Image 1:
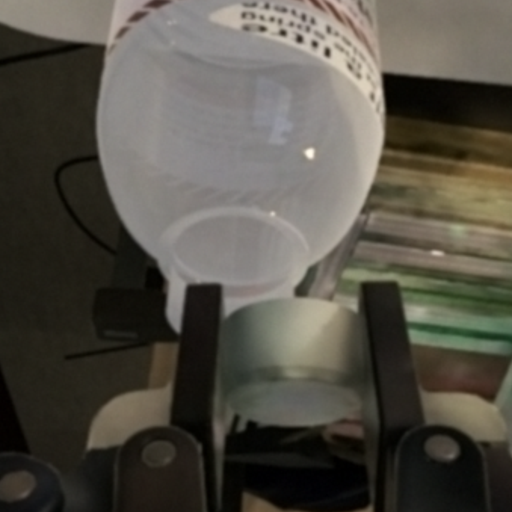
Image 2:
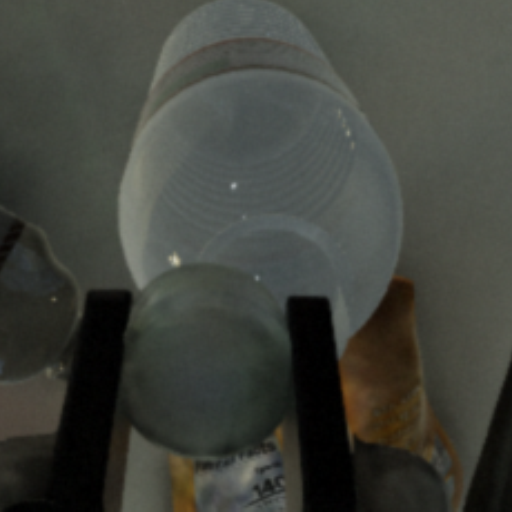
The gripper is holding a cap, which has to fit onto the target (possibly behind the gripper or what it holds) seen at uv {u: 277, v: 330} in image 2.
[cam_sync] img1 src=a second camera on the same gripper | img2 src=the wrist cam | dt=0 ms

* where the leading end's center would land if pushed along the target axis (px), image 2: (205, 330)
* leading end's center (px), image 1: (294, 331)

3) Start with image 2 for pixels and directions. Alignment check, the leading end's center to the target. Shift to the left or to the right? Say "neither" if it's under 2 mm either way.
right

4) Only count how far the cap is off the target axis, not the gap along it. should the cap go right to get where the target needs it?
yes
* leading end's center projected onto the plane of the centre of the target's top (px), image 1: (294, 314)

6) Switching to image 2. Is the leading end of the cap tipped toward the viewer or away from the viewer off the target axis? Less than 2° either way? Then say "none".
away
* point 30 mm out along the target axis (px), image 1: (223, 463)

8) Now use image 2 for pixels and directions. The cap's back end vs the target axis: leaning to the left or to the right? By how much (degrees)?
1° right
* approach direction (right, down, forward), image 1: [0.03, -0.80, 0.59]
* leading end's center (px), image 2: (205, 341)
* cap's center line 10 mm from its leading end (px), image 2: (205, 368)
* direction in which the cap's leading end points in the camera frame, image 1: [0.03, -0.88, 0.48]
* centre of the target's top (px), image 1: (230, 315)
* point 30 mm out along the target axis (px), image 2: (294, 446)
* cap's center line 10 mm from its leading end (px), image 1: (294, 381)
